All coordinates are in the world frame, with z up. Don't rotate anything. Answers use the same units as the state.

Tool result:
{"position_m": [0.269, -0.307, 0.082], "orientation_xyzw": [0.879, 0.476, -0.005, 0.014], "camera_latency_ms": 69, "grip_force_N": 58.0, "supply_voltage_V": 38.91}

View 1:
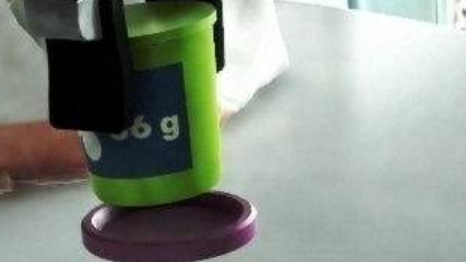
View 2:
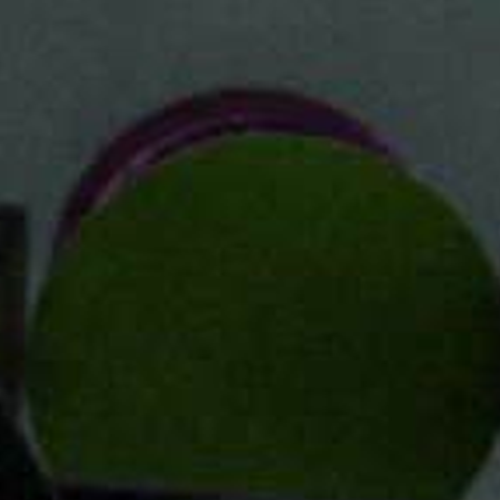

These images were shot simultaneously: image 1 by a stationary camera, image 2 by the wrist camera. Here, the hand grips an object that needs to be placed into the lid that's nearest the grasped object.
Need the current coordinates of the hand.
[0.269, -0.307, 0.082]

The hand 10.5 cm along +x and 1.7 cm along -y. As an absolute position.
[0.374, -0.324, 0.082]
